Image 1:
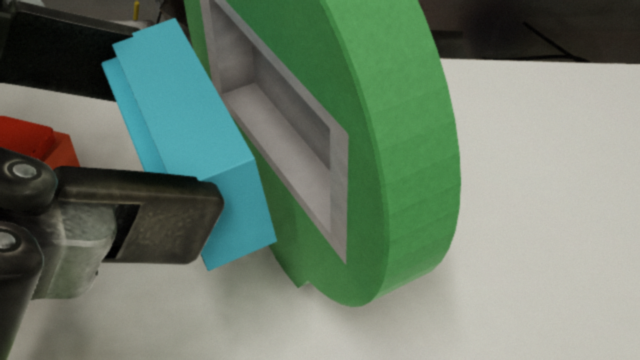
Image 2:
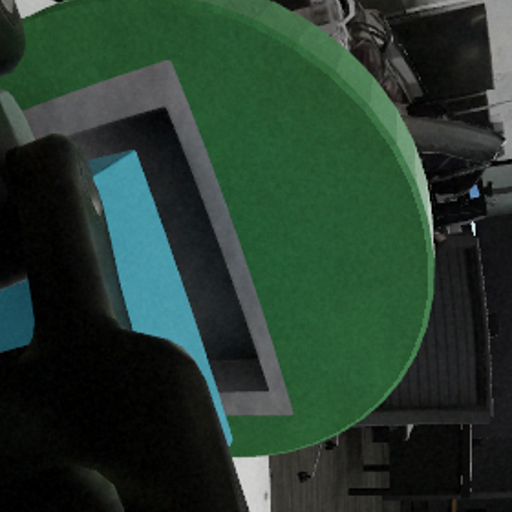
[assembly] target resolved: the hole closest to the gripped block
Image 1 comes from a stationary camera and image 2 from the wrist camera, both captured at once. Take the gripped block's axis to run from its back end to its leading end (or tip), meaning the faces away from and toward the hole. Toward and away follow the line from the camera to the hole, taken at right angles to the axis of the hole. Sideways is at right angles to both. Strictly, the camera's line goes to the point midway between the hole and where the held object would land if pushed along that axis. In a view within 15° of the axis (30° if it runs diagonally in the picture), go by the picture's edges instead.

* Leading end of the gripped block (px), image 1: [223, 124]
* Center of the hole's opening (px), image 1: [266, 108]
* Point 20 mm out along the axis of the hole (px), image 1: [200, 133]
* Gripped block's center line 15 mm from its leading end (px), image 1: [171, 145]
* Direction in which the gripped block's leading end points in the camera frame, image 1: [0.90, -0.38, 0.20]
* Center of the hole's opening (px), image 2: [147, 276]
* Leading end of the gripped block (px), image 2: [125, 312]
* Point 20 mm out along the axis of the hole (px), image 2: [109, 333]
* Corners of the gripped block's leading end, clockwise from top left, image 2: [10, 179], [135, 148], [233, 440], [117, 425]
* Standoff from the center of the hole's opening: 13.0 mm
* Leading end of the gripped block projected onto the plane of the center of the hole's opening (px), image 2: [148, 276]
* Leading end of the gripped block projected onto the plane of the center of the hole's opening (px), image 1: [266, 108]
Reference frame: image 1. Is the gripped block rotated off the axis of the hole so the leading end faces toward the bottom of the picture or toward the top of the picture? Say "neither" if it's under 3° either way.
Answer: neither
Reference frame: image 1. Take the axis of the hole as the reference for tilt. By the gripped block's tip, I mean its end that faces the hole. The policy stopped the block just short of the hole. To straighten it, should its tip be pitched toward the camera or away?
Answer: Its tip should be pitched away from the camera.
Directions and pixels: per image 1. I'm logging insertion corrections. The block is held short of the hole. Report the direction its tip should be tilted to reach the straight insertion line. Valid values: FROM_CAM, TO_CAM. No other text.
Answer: FROM_CAM
